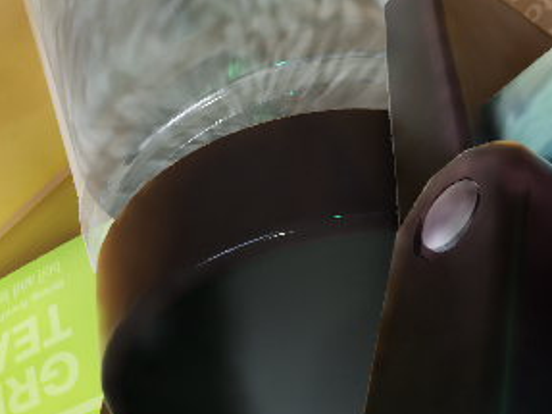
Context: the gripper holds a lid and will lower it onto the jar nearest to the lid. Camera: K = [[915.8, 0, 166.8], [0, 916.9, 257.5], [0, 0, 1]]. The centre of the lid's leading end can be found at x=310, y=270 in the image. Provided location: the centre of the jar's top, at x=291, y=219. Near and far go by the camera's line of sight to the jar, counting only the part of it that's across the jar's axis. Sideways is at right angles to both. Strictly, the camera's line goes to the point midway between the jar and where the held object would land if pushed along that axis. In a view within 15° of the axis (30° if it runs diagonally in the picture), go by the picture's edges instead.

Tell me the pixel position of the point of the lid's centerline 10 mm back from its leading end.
x=328, y=350
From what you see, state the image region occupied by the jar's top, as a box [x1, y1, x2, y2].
[93, 63, 484, 333]
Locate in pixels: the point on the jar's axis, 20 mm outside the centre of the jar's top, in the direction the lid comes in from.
x=362, y=378
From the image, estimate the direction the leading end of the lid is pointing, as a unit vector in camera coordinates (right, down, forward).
[-0.08, -0.77, 0.63]
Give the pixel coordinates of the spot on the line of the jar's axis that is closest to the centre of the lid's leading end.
x=313, y=268
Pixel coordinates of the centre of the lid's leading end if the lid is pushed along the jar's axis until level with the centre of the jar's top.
x=288, y=221
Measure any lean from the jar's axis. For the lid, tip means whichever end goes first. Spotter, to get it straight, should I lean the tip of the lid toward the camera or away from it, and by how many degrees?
Toward the camera, 7.6°
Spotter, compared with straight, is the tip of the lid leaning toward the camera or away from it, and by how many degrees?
Away from the camera, 7.6°
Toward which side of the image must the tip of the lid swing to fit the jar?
Left
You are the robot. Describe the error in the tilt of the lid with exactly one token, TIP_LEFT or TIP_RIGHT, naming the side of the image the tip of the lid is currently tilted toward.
TIP_RIGHT
